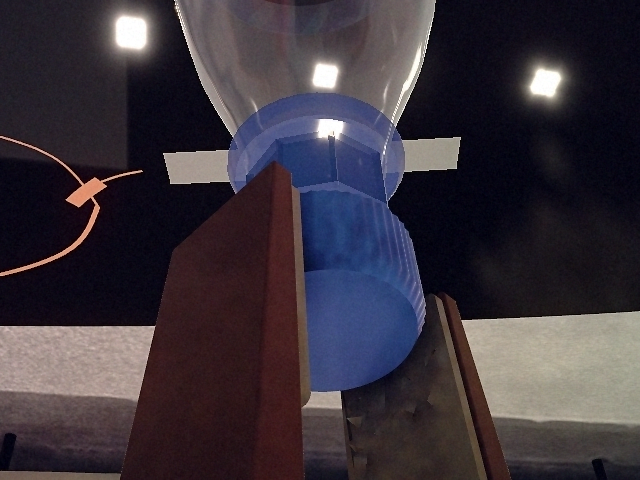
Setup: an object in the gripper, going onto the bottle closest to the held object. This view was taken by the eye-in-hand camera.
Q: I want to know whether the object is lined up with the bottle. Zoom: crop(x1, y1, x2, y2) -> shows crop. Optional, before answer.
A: crop(160, 100, 460, 400)
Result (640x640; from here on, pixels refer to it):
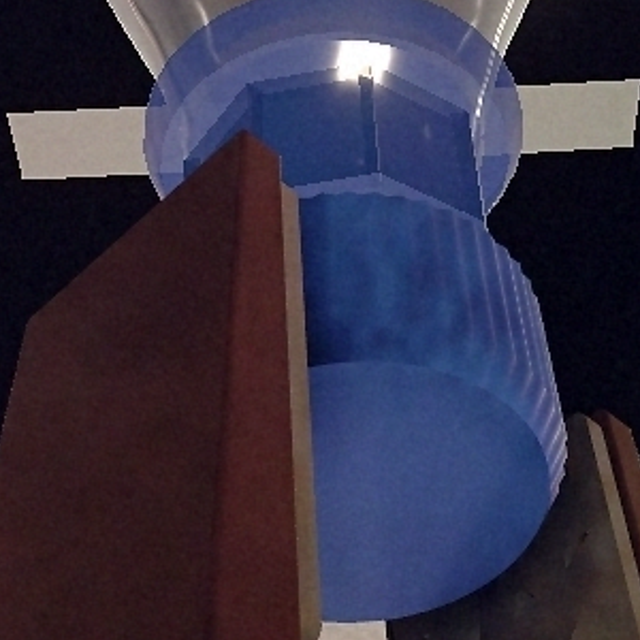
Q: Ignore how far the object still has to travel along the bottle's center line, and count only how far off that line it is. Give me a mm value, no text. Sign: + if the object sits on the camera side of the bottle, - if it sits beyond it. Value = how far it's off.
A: -3
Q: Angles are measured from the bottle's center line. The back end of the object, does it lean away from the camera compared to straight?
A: No
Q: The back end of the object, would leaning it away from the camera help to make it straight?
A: Yes
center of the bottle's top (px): (343, 288)
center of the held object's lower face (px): (346, 347)
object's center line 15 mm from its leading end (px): (356, 491)
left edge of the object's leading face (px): (150, 361)
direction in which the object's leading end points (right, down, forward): [-0.05, -0.65, 0.76]
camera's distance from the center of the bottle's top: 12.5 cm
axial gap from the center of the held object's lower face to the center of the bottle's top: 4 mm
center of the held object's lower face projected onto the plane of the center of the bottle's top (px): (344, 312)
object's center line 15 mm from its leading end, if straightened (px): (356, 509)
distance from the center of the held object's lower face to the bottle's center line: 3 mm
